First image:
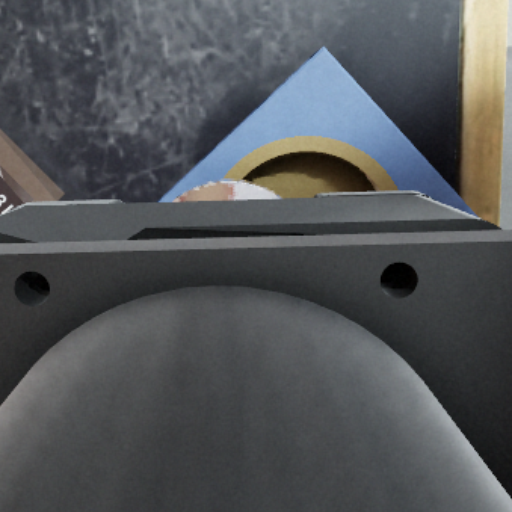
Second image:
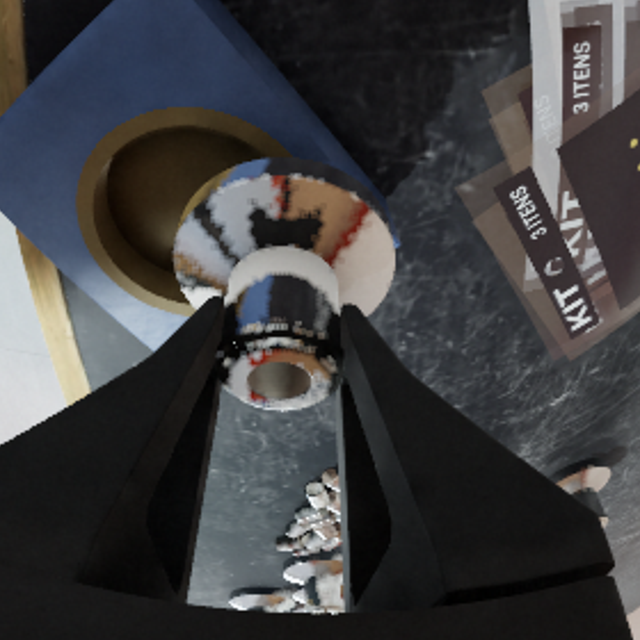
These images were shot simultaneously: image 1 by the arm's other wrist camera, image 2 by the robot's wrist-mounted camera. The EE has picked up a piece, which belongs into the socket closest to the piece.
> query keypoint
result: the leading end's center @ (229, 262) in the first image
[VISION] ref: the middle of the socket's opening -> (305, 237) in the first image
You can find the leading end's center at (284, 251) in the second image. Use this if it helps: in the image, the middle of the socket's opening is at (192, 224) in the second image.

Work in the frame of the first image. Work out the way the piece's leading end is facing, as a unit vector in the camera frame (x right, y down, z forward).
[0.06, -0.09, 0.99]

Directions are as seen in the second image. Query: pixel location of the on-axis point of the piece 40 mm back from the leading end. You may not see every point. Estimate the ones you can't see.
(279, 370)

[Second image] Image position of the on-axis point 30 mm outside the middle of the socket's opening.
(175, 285)

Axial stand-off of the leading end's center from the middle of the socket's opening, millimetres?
17.8 mm

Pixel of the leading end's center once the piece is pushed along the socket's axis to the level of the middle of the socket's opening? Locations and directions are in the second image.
(284, 217)

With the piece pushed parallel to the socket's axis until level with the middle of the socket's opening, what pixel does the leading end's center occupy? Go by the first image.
(230, 248)

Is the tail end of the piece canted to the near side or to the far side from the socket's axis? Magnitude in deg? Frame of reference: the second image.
far side, 5.0°

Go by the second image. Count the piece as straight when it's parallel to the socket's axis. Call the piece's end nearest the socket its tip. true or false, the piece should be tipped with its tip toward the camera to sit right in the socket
false

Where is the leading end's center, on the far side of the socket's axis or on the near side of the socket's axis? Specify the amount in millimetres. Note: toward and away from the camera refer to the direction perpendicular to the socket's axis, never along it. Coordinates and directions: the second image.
near side, 7.2 mm

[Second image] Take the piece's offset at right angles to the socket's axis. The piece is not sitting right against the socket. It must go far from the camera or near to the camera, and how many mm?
Far from the camera, by 7.2 mm.

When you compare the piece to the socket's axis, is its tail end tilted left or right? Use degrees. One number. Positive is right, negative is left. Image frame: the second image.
-0.7

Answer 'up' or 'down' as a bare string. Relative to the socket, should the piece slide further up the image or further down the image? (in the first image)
up
